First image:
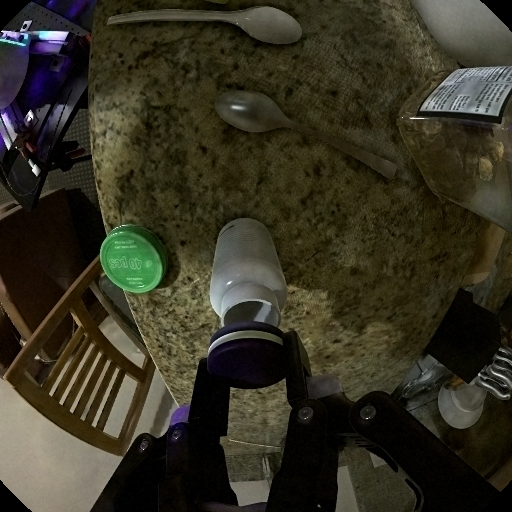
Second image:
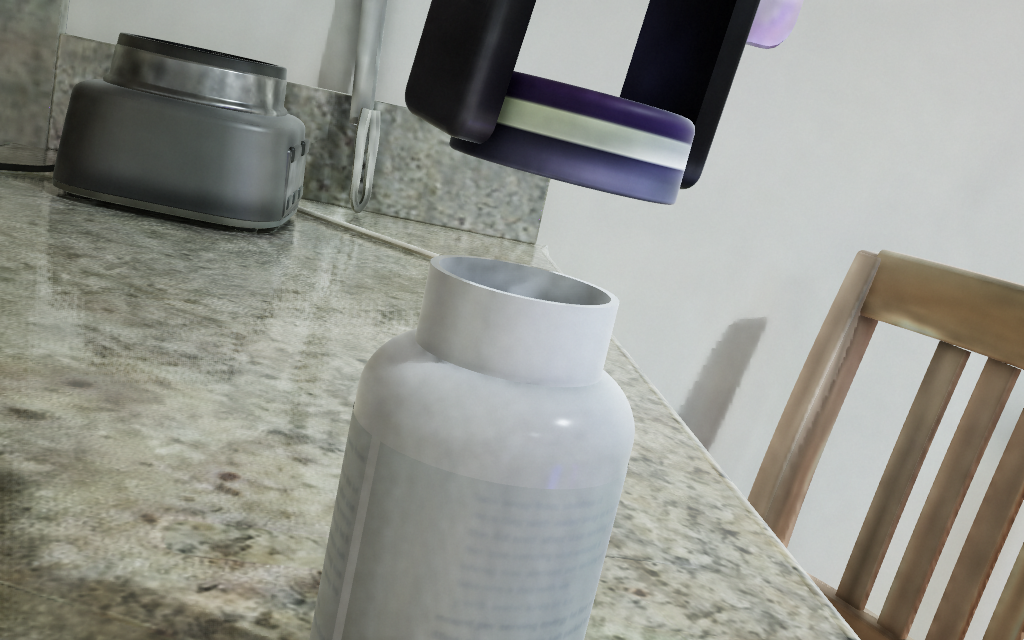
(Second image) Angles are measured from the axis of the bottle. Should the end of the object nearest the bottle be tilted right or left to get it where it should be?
right
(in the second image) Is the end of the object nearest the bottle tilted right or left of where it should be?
left
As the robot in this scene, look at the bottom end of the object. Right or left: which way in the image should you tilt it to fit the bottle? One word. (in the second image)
right
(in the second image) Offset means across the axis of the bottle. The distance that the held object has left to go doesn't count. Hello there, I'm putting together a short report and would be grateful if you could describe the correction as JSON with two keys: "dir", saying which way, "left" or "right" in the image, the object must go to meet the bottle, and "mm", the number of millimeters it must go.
{"dir": "left", "mm": 2.2}
